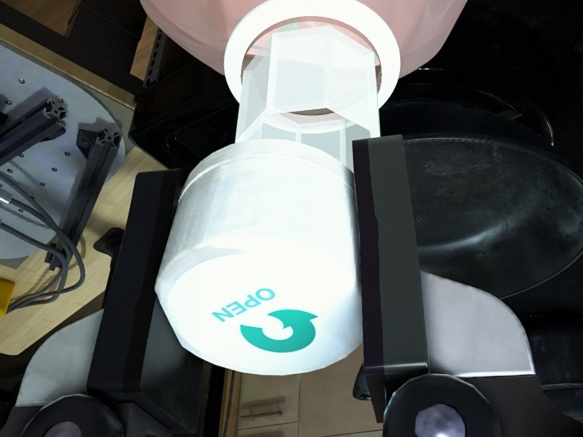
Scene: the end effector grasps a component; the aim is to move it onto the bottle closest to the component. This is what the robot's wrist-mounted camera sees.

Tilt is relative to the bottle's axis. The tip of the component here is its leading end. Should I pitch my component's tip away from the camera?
No.
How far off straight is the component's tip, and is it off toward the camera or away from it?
14.4°, away from the camera
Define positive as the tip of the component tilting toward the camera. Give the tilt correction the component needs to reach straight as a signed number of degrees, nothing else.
14.4
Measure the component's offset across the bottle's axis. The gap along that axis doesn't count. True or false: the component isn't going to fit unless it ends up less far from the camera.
True
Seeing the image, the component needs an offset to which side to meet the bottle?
The right
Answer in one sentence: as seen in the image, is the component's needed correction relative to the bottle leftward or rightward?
Its needed correction is rightward.
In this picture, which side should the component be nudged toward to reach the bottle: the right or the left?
It should be nudged toward the right.
